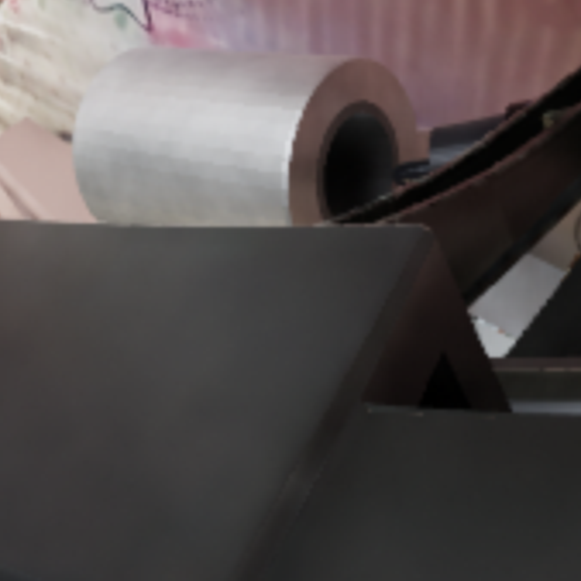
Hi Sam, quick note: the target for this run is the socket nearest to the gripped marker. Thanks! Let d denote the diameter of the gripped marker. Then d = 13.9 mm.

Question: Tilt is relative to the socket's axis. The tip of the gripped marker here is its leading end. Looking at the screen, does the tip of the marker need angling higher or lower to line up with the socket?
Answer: Higher

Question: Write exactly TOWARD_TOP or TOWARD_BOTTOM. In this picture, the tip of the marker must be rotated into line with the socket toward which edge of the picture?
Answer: TOWARD_TOP

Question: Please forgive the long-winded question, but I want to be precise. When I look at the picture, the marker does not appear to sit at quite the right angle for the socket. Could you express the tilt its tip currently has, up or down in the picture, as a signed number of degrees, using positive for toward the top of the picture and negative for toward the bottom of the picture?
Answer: -14.0°

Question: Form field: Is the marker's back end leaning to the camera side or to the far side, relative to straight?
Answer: The back end leans 8.6° to the far side.

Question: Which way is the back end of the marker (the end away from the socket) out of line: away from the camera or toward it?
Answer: Away from the camera

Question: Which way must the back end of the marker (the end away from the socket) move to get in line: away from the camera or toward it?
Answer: Toward it

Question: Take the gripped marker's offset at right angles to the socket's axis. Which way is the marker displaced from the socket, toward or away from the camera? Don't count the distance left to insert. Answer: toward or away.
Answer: away
